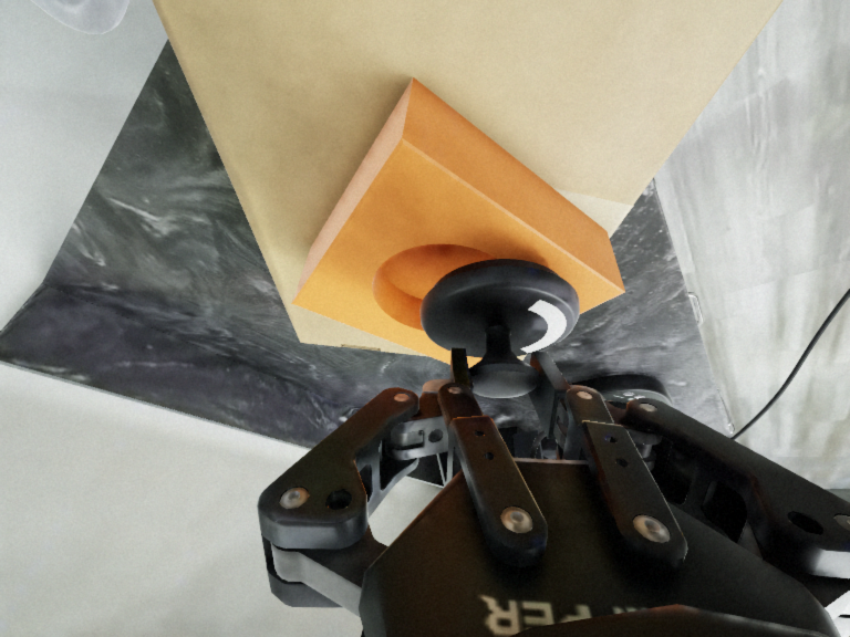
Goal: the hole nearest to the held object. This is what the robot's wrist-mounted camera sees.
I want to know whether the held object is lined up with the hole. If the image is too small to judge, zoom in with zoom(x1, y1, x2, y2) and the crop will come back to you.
zoom(260, 80, 740, 560)
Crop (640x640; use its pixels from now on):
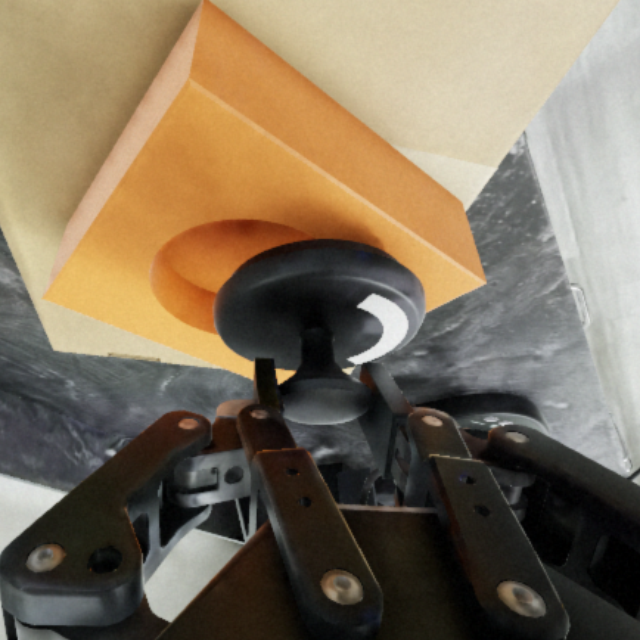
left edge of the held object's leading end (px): (225, 298)
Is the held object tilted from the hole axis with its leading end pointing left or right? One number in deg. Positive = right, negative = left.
-1
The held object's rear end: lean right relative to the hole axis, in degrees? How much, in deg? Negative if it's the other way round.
1
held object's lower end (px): (314, 296)
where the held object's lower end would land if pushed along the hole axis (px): (313, 281)
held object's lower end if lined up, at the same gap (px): (243, 302)
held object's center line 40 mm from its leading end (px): (320, 396)
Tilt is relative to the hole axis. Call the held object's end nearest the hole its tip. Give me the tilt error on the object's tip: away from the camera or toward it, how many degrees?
Toward the camera, 3°
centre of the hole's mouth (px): (244, 288)
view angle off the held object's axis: 57 degrees
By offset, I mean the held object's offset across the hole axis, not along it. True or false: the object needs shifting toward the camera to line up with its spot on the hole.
False
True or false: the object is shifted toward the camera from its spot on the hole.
True
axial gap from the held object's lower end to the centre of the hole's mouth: 7 mm
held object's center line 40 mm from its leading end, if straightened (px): (318, 393)
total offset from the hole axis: 27 mm
